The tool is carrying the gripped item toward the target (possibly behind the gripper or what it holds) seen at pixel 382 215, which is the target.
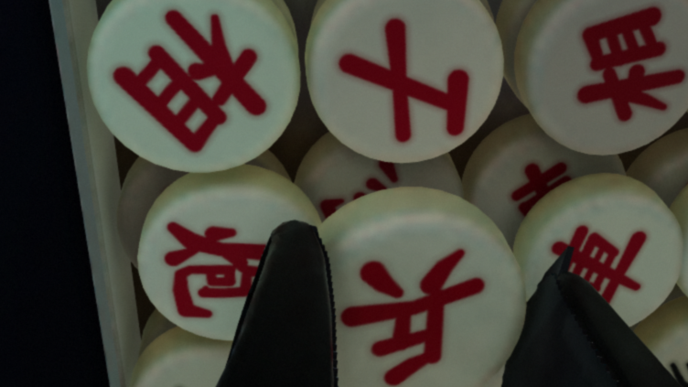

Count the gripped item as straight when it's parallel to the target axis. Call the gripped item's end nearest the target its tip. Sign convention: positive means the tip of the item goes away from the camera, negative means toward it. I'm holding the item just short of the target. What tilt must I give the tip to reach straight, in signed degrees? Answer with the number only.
-3.8

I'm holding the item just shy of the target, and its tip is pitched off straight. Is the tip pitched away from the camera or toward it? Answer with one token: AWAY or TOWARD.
AWAY

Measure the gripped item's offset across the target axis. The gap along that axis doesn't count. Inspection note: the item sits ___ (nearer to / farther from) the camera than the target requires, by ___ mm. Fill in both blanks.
Nearer to, 8.2 mm

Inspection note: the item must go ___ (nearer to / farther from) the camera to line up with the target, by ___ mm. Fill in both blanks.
Farther from, 8.2 mm
